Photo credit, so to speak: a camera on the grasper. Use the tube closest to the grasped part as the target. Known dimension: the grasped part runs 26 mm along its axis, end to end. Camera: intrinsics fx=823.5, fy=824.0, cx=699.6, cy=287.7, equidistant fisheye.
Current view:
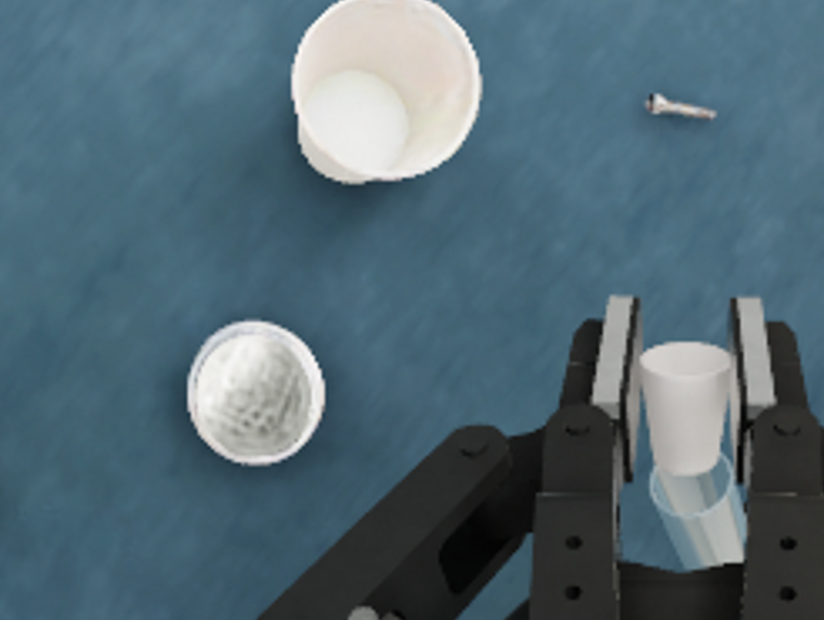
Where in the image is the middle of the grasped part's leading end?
(685, 460)

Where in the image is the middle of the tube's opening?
(690, 478)

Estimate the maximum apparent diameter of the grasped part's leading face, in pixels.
65 px

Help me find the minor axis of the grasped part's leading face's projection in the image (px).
32 px

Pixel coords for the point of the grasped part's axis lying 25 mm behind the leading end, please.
(686, 362)

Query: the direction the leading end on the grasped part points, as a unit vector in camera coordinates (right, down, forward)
[-0.01, 0.95, 0.30]

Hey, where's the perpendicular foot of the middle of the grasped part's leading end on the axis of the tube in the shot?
(684, 460)

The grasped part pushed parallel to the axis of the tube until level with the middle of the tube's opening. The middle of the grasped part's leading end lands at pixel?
(692, 478)

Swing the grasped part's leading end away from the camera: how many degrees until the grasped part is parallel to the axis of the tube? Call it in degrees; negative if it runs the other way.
26

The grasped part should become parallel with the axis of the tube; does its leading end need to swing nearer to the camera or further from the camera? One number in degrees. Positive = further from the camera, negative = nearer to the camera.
26

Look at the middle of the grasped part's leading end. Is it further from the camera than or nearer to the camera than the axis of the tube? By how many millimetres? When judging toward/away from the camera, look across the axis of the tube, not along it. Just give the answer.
0 mm

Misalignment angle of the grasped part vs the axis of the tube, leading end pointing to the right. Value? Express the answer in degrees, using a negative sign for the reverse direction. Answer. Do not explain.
-17

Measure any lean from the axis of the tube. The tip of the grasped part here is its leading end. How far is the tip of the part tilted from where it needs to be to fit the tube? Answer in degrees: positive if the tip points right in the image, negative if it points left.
-17°
